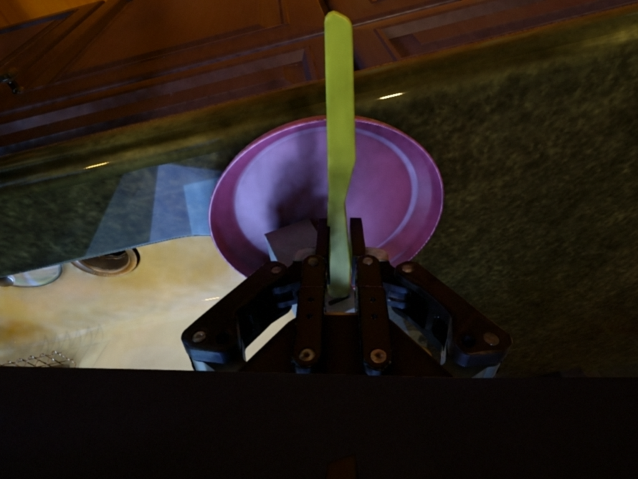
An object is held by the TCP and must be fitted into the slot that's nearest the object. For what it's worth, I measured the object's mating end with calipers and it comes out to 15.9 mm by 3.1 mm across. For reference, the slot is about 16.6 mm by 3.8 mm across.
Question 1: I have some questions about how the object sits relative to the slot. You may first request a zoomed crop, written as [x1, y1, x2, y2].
[280, 230, 380, 330]
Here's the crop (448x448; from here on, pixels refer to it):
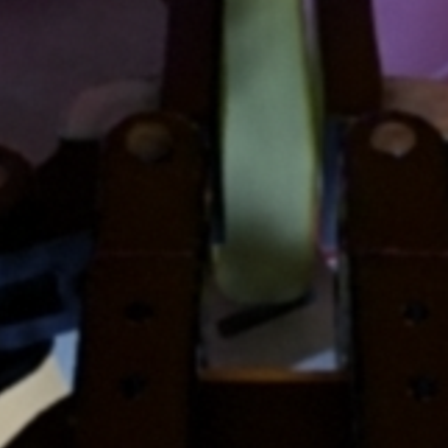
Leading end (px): (264, 298)
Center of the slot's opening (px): (266, 311)
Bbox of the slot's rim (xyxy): [212, 281, 320, 341]
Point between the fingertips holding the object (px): (267, 6)
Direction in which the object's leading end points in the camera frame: [0.05, 0.76, 0.64]
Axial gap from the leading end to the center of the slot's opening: 0.8 mm
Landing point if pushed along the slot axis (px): (265, 301)
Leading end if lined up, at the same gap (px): (266, 308)
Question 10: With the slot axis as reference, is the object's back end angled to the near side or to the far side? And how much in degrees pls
Far side, 7°
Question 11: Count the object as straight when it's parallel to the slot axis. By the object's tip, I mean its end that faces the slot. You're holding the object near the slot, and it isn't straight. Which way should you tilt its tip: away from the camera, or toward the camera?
away
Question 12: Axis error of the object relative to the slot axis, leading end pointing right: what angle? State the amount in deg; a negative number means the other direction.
-1
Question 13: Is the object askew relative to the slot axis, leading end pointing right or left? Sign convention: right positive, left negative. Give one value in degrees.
-1
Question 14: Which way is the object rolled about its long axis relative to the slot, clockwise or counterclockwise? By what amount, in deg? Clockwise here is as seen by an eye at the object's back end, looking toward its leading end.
Clockwise, 24°
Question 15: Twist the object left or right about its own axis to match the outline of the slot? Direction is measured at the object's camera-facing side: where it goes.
Right
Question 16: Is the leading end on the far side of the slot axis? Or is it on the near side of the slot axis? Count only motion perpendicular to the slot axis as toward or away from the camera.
Far side
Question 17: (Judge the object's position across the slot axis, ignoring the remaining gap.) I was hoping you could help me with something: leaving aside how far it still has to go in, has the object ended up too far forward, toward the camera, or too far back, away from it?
back
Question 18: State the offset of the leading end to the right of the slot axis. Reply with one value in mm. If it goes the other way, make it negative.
-0.2
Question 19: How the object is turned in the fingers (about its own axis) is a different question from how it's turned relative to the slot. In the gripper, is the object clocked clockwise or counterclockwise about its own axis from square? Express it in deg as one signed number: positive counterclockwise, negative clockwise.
1
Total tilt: 7°
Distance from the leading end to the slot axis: 1.7 mm
